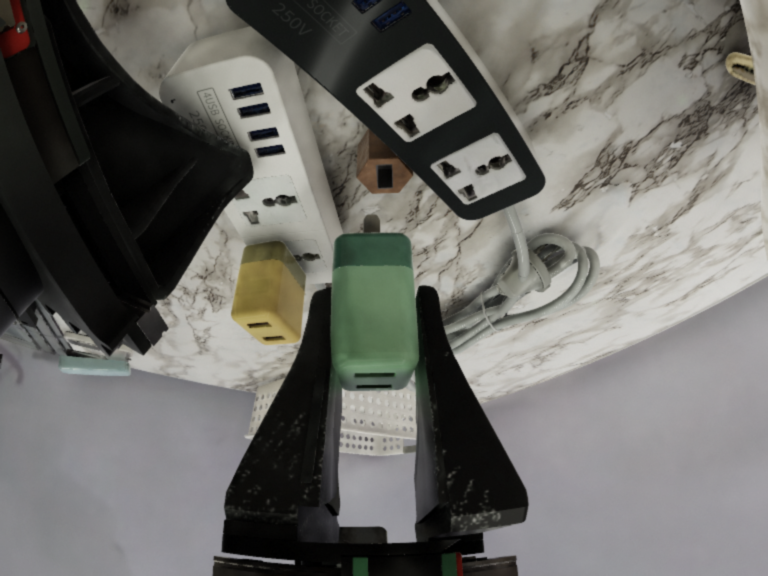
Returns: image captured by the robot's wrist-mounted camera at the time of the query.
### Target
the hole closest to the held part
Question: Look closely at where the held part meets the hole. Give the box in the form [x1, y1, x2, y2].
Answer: [180, 110, 500, 430]
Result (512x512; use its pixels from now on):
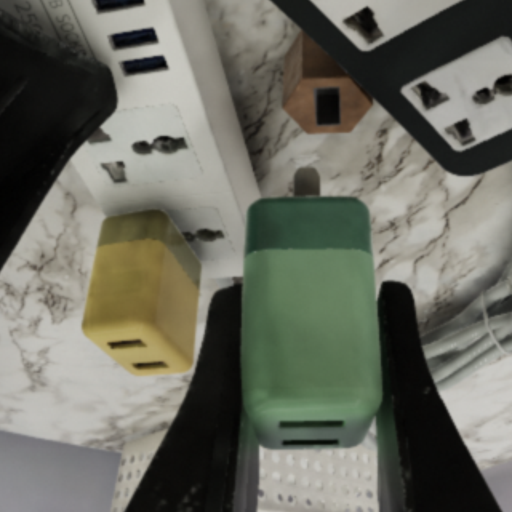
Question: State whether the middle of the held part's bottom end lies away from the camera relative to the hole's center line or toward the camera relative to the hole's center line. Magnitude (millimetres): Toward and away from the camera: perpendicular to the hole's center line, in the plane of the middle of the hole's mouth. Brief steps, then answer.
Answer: Leading end at [306, 183], hole at [327, 107]
Gap along the axis ≈ 36.3 mm
Pushed straight in, it lands at [307, 84]
Its miss has a component of 22.8 px toward the camera
Scale that way ≈ 2.48 px/mm
Offset = 22.8 / 2.48 = 9.2 mm
Answer: 9.2 mm toward
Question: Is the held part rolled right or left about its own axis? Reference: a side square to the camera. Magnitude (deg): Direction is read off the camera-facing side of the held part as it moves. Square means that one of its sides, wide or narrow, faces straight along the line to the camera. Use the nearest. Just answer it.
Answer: 1° right
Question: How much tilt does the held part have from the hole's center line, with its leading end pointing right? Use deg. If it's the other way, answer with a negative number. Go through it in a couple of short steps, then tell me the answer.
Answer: Leading end at [306, 183]
50 mm back along its center line: [309, 378]
If it were straight, that would be at [305, 373]
The difference has a component of 3.9 px right
At about 4.75 px/mm, that's 3.9 / 4.75 = 0.8 mm
Its tail end leans asin(0.8 / 50) = 1° that way, so its leading end points left
Answer: -1
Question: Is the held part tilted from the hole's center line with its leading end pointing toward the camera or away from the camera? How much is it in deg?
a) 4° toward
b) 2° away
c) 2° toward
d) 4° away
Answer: a
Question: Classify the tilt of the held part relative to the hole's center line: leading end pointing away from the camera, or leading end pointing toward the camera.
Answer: Toward
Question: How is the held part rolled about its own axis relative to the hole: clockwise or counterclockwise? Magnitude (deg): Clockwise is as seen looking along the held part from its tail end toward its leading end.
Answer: 4° clockwise
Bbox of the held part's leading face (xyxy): [295, 166, 317, 199]
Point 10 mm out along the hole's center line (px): [328, 131]
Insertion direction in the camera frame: [-0.01, -0.87, 0.49]
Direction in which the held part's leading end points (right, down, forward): [-0.03, -0.90, 0.43]
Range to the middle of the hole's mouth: 18.9 cm
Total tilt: 4°
